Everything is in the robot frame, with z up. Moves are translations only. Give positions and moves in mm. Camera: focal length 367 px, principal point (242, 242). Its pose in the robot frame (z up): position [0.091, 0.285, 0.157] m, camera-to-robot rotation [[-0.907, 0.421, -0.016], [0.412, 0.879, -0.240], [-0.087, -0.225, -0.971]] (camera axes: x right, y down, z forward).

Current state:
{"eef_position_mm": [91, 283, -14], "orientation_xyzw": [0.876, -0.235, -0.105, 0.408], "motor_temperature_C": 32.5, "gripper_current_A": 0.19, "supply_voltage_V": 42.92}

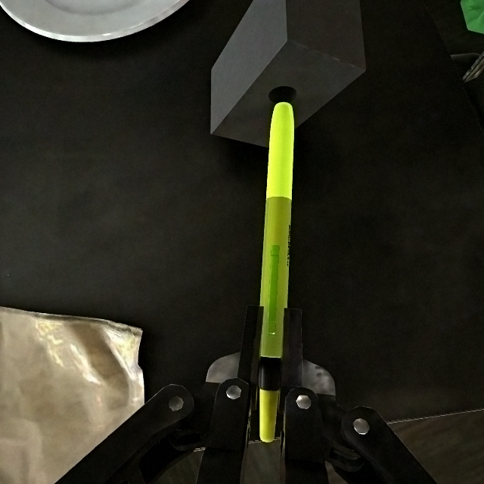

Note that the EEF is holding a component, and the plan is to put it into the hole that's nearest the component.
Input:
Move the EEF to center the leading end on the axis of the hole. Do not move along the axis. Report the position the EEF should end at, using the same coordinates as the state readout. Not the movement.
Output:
[91, 283, -10]

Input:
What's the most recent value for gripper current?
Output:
0.19 A
